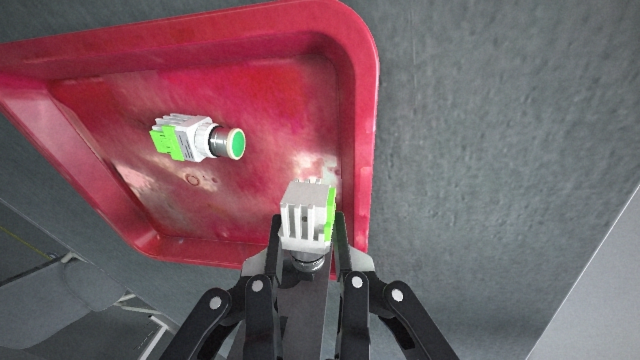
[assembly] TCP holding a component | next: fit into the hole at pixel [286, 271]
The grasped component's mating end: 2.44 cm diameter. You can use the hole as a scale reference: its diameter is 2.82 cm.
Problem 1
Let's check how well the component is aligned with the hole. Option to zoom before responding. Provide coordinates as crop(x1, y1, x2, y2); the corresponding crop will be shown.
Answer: crop(200, 180, 370, 350)
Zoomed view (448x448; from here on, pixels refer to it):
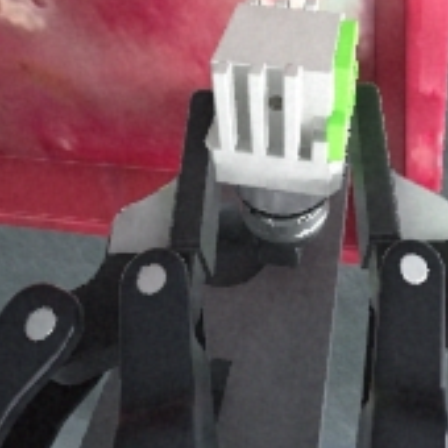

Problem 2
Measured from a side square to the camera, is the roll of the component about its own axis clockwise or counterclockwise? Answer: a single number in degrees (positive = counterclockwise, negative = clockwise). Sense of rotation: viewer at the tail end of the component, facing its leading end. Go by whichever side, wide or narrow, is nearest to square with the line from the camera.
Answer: -11

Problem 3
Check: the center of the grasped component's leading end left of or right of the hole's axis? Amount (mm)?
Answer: 17.0 mm right

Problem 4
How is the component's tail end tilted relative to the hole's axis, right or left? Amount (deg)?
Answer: 0°

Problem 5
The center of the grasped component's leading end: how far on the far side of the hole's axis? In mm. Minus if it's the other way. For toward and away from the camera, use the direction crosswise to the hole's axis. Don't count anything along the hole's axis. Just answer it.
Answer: -9.0

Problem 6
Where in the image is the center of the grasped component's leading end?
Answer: [285, 232]

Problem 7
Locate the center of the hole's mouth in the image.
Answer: [228, 241]

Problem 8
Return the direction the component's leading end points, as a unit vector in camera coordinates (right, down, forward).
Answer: [-0.03, 0.84, 0.54]

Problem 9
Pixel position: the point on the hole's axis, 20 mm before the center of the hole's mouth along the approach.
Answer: [224, 203]

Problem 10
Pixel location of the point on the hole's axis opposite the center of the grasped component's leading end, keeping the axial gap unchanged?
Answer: [225, 211]
